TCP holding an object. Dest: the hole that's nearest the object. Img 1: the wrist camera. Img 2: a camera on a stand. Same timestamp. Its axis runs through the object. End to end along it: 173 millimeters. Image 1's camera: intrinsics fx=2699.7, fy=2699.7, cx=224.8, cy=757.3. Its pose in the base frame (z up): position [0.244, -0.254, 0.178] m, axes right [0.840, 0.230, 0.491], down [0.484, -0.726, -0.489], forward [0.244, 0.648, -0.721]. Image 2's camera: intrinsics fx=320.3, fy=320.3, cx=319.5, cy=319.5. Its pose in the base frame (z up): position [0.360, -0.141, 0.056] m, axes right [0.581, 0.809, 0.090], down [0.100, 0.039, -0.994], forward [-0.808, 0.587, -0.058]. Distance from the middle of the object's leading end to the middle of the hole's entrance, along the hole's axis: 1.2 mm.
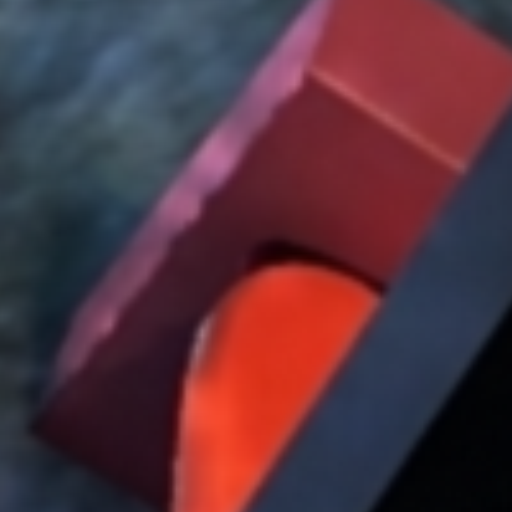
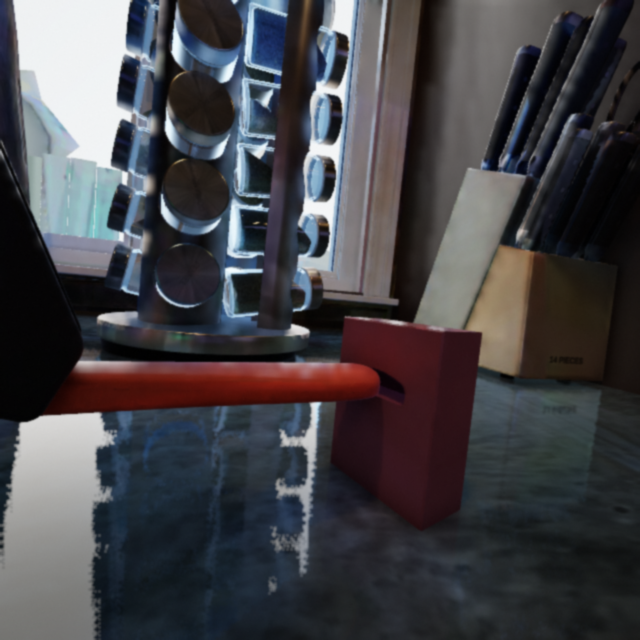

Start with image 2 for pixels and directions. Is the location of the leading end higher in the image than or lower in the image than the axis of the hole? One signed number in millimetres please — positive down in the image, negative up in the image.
-1.8
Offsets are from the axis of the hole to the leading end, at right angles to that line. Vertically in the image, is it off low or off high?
High
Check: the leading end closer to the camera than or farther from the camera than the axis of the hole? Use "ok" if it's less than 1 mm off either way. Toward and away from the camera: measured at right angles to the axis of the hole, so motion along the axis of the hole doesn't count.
farther
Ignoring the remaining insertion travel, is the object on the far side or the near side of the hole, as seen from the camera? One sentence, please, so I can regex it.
It is on the far side.
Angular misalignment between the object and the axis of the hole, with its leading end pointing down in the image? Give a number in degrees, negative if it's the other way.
2
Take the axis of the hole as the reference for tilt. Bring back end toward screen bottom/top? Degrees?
Toward screen bottom, 2°
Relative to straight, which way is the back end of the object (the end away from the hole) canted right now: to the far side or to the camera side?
Camera side
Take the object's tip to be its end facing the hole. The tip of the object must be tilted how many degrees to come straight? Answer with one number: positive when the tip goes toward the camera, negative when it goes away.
+5°
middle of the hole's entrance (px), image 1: (364, 316)
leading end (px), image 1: (343, 301)
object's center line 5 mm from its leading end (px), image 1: (336, 337)
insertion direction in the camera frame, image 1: [0.23, -0.73, 0.65]
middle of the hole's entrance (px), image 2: (374, 381)
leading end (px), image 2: (366, 376)
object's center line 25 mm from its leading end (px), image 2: (300, 378)
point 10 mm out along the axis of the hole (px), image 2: (349, 384)
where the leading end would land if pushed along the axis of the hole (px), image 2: (368, 376)
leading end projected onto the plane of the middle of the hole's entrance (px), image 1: (346, 292)
